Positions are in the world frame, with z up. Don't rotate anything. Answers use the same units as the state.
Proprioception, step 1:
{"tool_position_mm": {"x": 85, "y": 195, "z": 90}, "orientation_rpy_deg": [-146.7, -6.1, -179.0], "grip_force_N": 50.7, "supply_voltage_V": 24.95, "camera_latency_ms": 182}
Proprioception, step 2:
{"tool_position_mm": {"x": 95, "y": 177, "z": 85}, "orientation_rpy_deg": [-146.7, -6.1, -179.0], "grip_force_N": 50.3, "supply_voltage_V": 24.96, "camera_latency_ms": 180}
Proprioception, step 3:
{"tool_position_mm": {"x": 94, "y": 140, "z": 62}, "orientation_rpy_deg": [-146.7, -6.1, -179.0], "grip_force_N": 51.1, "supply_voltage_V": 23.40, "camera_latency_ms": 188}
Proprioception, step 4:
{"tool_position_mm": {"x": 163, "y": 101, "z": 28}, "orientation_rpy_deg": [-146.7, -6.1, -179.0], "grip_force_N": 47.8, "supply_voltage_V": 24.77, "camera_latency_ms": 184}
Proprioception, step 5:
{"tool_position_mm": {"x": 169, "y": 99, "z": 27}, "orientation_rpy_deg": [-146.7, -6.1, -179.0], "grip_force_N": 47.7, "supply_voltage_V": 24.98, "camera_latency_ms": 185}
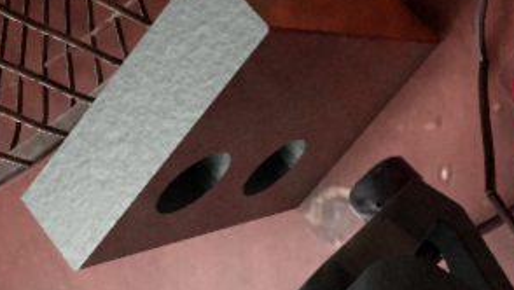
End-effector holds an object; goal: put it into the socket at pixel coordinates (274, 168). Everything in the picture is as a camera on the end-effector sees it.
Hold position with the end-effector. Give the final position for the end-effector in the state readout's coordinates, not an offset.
{"x": 169, "y": 99, "z": 27}
